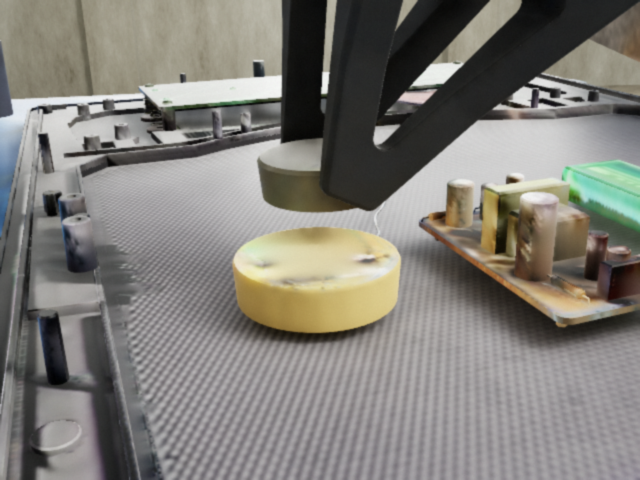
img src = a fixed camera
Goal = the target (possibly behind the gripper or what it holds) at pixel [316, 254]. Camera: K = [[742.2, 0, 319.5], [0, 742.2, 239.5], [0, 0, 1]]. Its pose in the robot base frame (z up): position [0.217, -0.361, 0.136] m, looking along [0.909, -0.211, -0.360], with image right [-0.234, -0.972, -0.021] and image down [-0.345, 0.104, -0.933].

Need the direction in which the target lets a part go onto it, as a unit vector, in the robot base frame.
[0.00, 0.00, -1.00]
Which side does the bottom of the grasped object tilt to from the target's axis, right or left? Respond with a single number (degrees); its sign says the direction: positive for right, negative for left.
1
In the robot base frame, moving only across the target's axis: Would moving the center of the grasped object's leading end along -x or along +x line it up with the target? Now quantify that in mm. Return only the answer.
19.7 mm -x
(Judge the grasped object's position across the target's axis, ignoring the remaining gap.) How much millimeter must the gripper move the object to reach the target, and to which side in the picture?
2.1 mm to the left
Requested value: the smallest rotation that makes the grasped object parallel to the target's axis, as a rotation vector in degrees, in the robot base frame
[1, 0, 0]
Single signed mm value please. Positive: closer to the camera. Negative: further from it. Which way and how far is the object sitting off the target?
-20.7
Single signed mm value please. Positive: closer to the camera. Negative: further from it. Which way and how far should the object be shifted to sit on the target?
20.7
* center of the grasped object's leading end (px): (323, 192)
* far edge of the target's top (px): (316, 225)
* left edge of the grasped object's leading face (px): (262, 194)
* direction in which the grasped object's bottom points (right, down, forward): [0.04, 0.93, 0.37]
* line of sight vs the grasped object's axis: 72°
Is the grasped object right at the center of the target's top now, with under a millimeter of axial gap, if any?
no
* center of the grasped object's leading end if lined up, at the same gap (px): (315, 219)
